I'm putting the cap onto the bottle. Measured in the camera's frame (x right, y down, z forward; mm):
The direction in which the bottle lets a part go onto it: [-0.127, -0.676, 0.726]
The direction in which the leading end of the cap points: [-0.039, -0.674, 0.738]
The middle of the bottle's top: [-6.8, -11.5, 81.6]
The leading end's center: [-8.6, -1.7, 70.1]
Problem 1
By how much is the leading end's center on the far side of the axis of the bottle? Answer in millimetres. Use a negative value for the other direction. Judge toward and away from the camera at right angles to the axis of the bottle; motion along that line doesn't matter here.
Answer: -0.7
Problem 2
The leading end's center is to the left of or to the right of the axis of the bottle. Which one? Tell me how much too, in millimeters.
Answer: Left, 3.7 mm
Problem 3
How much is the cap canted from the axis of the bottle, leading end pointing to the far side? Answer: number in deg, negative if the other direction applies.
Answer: 1
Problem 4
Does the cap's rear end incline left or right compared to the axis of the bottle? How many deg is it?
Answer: Left, 5°
